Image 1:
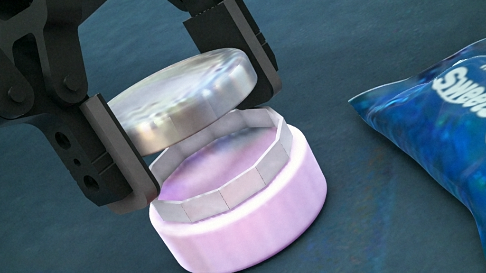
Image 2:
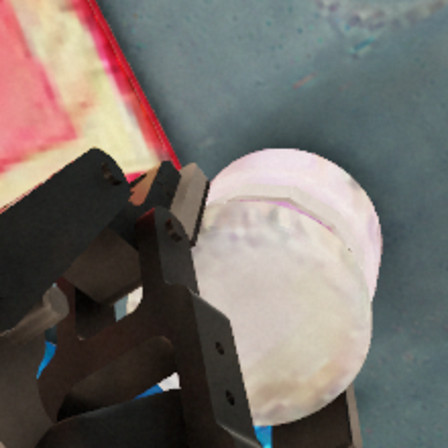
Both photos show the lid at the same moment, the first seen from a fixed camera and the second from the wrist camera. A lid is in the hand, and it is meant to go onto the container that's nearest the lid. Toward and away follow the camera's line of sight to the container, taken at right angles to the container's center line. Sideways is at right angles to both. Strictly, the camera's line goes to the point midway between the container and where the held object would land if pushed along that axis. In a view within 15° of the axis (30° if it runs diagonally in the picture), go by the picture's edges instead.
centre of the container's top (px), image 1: (212, 152)
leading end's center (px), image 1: (176, 117)
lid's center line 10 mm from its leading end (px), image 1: (162, 91)
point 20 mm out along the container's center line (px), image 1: (184, 105)
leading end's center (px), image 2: (252, 305)
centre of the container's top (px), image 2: (267, 283)
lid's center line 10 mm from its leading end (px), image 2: (246, 331)
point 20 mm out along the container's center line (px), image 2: (247, 324)
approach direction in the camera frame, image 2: [0.20, -0.27, 0.94]
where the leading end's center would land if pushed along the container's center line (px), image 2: (270, 270)
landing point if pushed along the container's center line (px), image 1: (201, 158)

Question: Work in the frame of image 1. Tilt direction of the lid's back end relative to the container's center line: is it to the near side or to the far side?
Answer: far side

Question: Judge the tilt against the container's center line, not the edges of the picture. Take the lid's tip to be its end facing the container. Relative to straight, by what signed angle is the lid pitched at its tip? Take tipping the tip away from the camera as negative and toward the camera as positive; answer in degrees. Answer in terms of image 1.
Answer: +8.2°

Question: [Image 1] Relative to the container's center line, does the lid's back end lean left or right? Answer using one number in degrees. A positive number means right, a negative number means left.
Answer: 2.5
